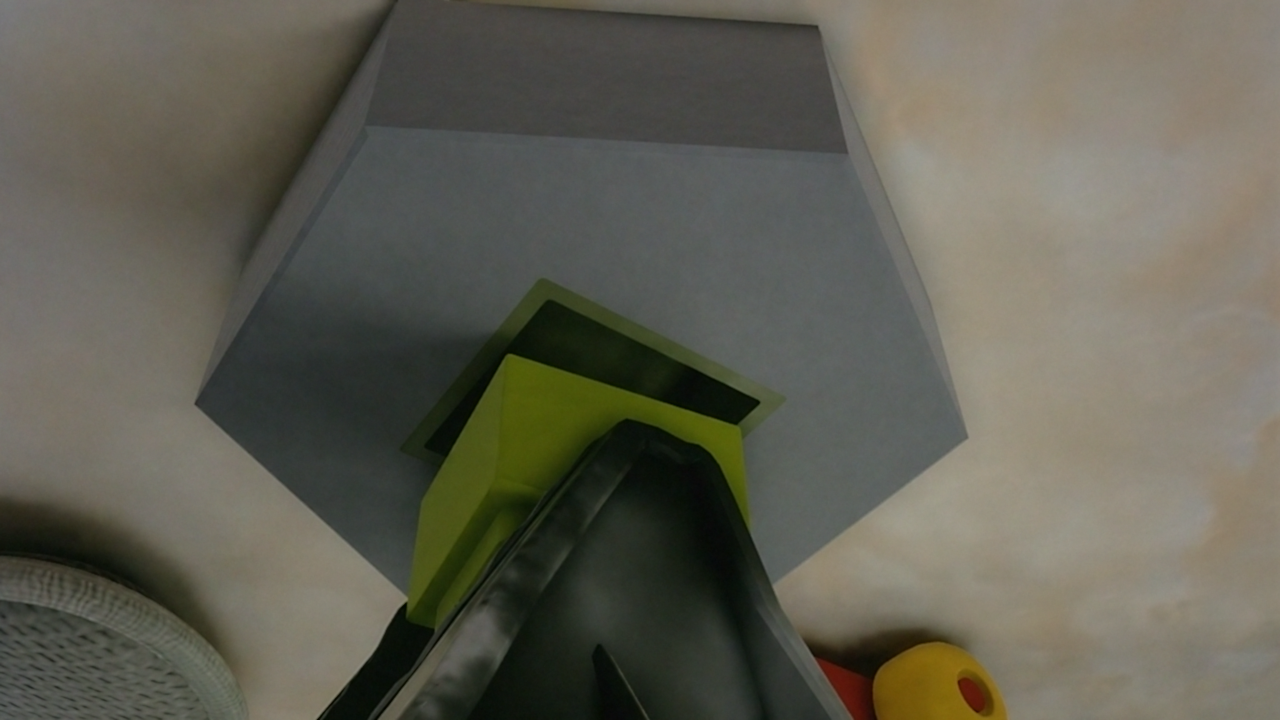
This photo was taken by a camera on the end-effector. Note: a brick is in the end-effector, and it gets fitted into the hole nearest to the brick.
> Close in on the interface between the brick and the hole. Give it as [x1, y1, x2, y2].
[300, 130, 890, 720]
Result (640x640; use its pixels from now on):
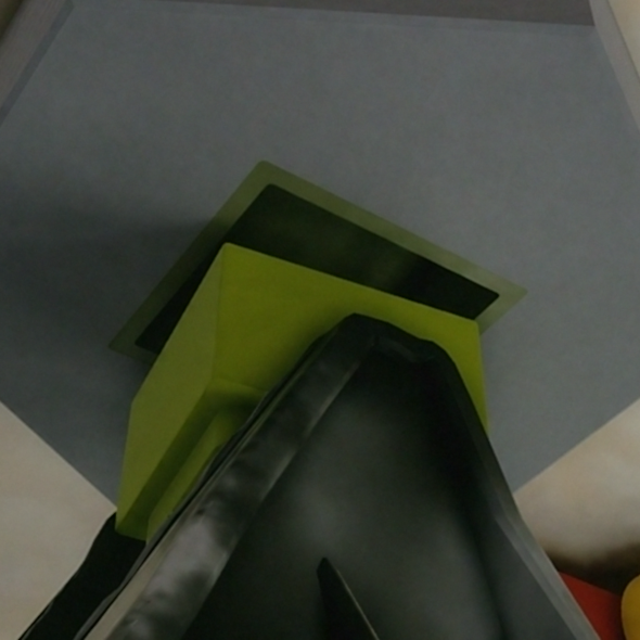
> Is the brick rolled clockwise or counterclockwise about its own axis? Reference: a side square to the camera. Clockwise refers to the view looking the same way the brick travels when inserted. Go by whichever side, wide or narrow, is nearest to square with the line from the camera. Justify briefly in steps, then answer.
Across its leading end, its midline runs from [174, 326] to [416, 396]
Square to the camera, that would run from [166, 359] to [430, 365]
So it's rolled about 23° clockwise
So: clockwise
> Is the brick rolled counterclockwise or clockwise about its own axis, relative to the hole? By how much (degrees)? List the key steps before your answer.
Across its leading end, its midline runs from [174, 326] to [416, 396]
Matched to the hole, that would run from [182, 314] to [406, 406]
So it's rolled about 8° counterclockwise
So: counterclockwise, 8°
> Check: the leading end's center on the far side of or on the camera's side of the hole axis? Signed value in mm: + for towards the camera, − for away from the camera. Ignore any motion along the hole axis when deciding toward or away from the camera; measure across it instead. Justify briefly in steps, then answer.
Leading end at [299, 362], hole at [313, 320]
Gap along the axis ≈ 4.5 mm
Pushed straight in, it lands at [300, 334]
Its miss has a component of 15.2 px away from the camera
Scale that way ≈ 5.43 px/mm
Offset = 15.2 / 5.43 = 2.8 mm
So: -2.8
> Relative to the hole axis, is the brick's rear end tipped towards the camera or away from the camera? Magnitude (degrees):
away, 1°
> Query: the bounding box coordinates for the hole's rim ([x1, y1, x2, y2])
[132, 182, 501, 432]
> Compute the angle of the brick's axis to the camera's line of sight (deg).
51°
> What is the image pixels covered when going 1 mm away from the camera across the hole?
5.5
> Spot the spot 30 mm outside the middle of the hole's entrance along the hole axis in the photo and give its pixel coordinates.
[308, 533]
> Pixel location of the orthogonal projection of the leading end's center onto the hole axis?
[313, 347]
